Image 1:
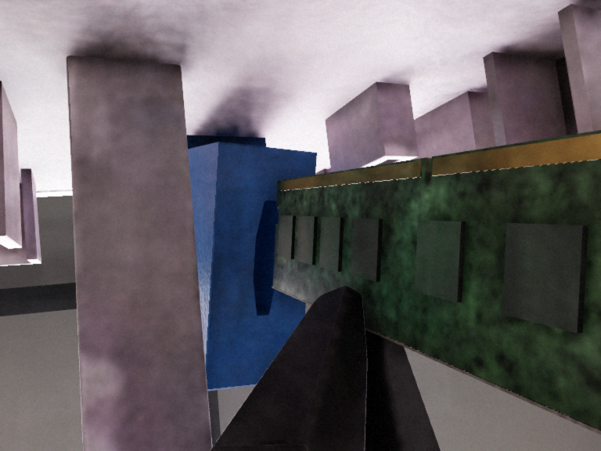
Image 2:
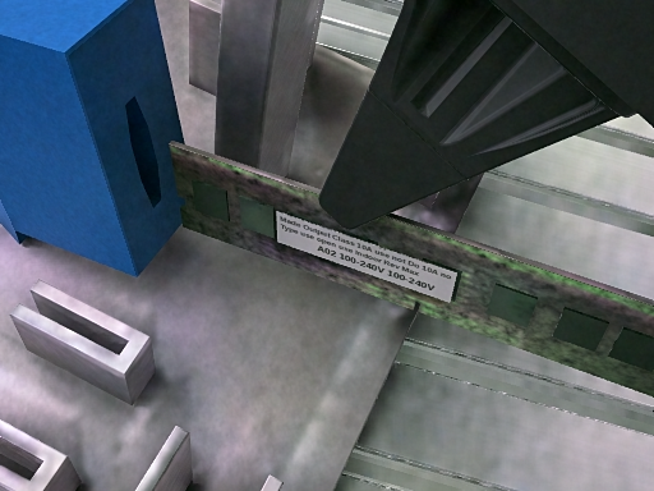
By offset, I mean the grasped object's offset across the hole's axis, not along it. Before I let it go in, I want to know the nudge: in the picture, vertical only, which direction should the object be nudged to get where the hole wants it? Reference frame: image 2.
Up
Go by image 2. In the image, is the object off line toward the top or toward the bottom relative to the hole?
Toward the bottom
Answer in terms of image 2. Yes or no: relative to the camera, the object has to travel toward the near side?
Yes
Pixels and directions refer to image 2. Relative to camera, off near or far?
Far
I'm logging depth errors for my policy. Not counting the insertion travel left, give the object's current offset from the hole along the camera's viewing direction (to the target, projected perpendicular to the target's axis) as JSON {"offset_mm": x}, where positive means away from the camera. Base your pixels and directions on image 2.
{"offset_mm": 6.7}
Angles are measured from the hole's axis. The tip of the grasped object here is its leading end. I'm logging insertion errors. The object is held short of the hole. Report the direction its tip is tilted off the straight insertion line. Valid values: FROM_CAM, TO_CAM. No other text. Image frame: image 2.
TO_CAM
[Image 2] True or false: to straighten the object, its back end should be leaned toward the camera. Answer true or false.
true
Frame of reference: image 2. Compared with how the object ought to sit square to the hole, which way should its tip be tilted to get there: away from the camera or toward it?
Away from the camera
